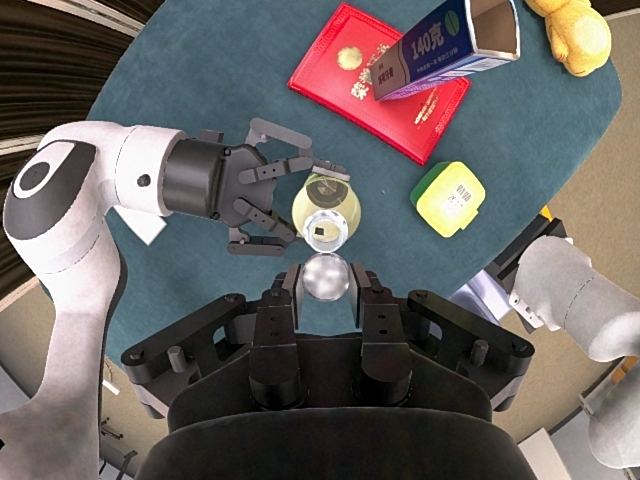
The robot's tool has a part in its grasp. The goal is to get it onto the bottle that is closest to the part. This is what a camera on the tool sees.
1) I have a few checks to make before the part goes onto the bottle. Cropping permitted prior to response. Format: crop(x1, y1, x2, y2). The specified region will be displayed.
crop(240, 210, 360, 330)
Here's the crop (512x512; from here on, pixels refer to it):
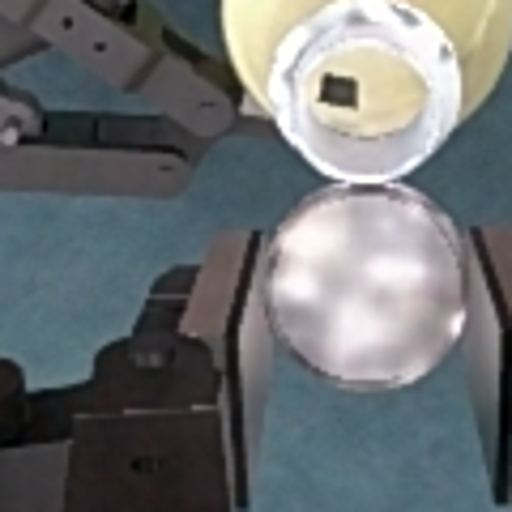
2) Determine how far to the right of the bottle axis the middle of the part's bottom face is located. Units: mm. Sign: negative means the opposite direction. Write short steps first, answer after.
Leading end at (366, 278), bottle at (365, 113)
Gap along the axis ≈ 32.2 mm
Pushed straight on, it lands at (367, 186)
Its miss has a component of 2.1 px to the right
Scale that way ≈ 6.21 px/mm
Offset = 2.1 / 6.21 = 0.3 mm
Final answer: 0.3
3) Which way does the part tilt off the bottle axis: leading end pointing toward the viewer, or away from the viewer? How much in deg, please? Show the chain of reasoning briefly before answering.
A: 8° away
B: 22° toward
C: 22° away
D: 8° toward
If it were straight, the part would be seen about 28° from end-on
It's seen about 6° from end-on
Its back end leans 28 - 6 = 22° toward the viewer, so its leading end points away from the viewer
Final answer: C
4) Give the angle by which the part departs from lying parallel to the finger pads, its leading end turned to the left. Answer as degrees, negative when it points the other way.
0
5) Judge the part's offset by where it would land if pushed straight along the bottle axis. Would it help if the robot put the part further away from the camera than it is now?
No
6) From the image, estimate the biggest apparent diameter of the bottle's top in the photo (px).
155
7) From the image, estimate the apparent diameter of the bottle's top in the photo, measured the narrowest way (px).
146
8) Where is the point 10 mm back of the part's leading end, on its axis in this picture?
(366, 287)
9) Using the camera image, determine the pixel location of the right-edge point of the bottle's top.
(443, 113)
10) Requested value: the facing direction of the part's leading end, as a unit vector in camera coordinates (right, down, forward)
[0.02, 0.02, 1.00]
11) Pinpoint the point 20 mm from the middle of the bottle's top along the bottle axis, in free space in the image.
(364, 160)
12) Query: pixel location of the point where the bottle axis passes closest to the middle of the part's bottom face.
(364, 195)
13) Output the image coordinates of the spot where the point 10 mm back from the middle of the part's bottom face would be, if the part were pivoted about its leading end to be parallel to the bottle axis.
(366, 314)
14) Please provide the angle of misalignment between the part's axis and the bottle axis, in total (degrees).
22
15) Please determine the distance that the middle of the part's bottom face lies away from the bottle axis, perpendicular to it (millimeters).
12.7
